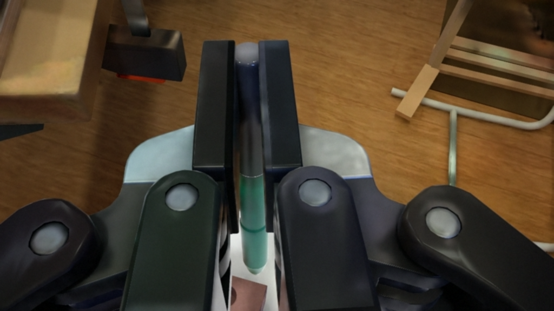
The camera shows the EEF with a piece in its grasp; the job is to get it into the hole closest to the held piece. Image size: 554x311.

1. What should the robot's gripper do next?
Tilt the piece's back end 7 deg down in the image, pivoting on its lower end. Shift the piece 14.1 mm left. Then push it straight in.
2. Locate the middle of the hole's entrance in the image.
(225, 295)
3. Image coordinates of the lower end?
(255, 271)
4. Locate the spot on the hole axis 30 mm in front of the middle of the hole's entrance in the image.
(222, 277)
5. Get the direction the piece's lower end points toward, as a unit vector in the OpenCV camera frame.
[-0.02, 0.62, 0.78]
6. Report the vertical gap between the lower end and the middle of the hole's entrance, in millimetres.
37.7
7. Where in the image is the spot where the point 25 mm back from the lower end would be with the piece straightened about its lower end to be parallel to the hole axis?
(256, 250)
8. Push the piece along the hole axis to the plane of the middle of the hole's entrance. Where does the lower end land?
(254, 296)
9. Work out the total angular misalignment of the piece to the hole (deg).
7
